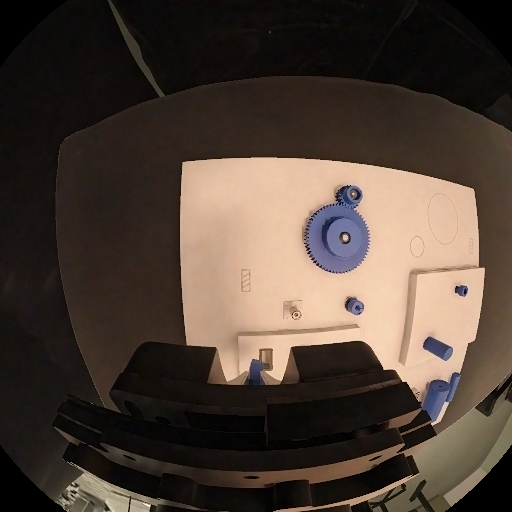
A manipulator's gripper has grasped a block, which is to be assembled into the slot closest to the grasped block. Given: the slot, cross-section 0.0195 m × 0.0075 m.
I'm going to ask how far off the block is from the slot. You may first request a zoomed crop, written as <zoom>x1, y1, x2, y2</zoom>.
<zoom>200, 320, 300, 420</zoom>
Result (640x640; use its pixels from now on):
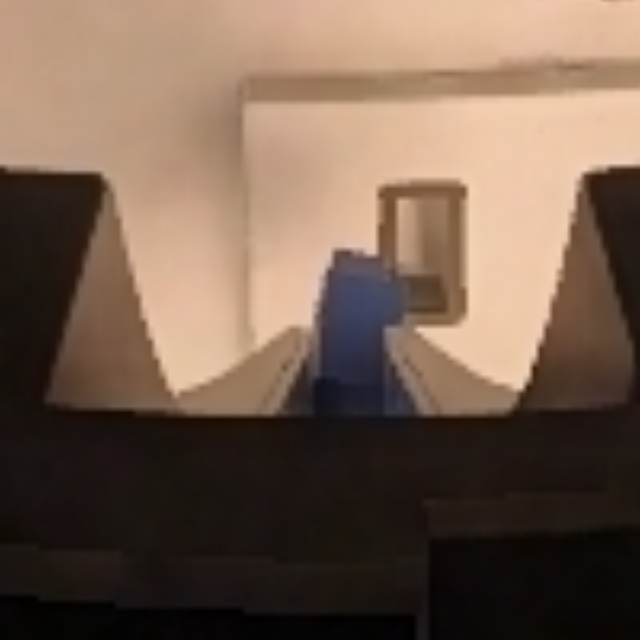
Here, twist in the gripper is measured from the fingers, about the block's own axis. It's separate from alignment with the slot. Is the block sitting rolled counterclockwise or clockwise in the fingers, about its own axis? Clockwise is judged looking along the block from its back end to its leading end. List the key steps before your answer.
Across its leading end, its midline runs from (318, 310) to (370, 319)
Square in the fingers, that would run from (317, 315) to (370, 314)
So it's rolled about 13° clockwise
=> clockwise
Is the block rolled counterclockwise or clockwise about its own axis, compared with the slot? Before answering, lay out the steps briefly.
Across its leading end, its midline runs from (318, 310) to (370, 319)
Matched to the slot, that would run from (317, 315) to (370, 314)
So it's rolled about 14° clockwise
=> clockwise
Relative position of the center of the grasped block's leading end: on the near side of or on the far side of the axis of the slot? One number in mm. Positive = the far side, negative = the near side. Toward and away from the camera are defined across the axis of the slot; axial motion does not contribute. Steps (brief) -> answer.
Leading end at (344, 315), slot at (422, 256)
Gap along the axis ≈ 26.3 mm
Pushed straight in, it lands at (343, 221)
Its miss has a component of 39.5 px to the near side
Scale that way ≈ 6.01 px/mm
Offset = 39.5 / 6.01 = 6.6 mm
=> -6.6
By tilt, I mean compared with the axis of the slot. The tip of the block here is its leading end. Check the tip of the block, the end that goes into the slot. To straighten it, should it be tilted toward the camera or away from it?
Toward the camera
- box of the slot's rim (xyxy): [395, 195, 448, 313]
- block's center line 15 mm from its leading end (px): (345, 372)
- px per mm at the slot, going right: 7.0
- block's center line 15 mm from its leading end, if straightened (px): (345, 379)
